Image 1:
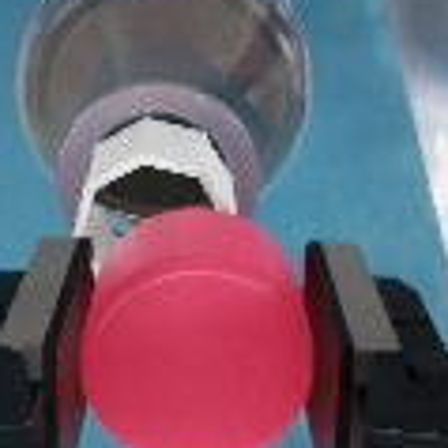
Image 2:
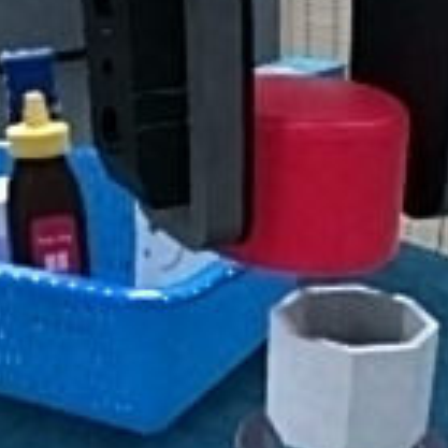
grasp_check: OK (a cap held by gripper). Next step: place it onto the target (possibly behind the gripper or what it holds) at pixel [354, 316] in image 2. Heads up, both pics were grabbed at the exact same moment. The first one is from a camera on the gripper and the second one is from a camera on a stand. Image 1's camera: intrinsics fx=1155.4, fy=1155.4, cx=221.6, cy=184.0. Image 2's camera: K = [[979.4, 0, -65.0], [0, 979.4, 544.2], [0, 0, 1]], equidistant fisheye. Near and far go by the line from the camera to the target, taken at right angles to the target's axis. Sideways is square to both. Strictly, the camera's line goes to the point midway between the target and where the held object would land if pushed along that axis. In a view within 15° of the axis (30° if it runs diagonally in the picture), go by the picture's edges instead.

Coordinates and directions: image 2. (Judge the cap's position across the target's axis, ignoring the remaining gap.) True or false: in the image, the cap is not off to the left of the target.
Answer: False
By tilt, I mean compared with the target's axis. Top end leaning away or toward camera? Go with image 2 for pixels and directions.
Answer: toward
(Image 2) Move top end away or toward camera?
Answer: away
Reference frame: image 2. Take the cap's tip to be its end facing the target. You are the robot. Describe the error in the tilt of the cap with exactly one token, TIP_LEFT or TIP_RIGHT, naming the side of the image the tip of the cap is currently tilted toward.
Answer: TIP_LEFT
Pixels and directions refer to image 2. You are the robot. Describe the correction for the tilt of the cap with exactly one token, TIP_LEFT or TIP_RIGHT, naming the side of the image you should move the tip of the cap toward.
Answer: TIP_RIGHT
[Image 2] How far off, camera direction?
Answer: 2 mm too far from the camera.
